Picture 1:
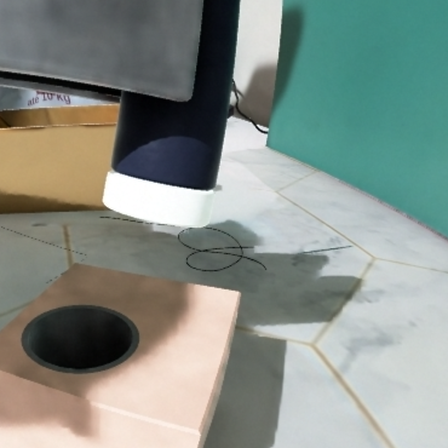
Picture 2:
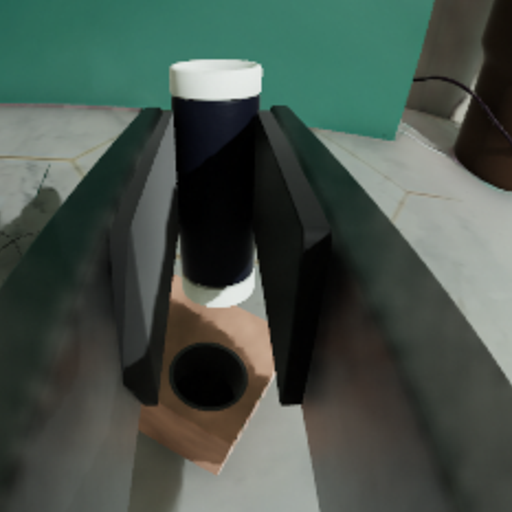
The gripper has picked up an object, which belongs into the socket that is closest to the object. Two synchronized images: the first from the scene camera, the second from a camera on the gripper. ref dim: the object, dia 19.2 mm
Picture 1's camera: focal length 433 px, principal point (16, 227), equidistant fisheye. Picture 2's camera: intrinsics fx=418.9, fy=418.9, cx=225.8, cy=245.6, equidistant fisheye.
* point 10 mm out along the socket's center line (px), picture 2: (212, 358)
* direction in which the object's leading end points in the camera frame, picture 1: [-0.14, 0.96, 0.24]
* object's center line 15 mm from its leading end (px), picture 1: (171, 128)
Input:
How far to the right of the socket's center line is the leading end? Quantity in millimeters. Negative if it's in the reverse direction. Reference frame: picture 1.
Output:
13.7
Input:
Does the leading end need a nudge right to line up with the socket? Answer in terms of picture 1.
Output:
no
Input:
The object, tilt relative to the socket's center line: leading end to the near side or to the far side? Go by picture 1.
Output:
near side
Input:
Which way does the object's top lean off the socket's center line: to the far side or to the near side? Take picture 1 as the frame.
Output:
far side
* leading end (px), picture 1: (155, 213)
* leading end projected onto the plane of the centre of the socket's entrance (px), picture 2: (208, 336)
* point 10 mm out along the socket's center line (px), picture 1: (79, 291)
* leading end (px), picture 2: (217, 285)
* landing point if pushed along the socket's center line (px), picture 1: (148, 330)
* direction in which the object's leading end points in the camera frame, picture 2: [0.00, 0.85, 0.53]
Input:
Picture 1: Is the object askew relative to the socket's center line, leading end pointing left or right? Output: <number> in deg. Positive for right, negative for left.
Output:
-10
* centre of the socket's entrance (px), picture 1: (80, 335)
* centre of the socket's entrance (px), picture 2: (208, 375)
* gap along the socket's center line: 24.7 mm
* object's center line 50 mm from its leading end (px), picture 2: (215, 96)
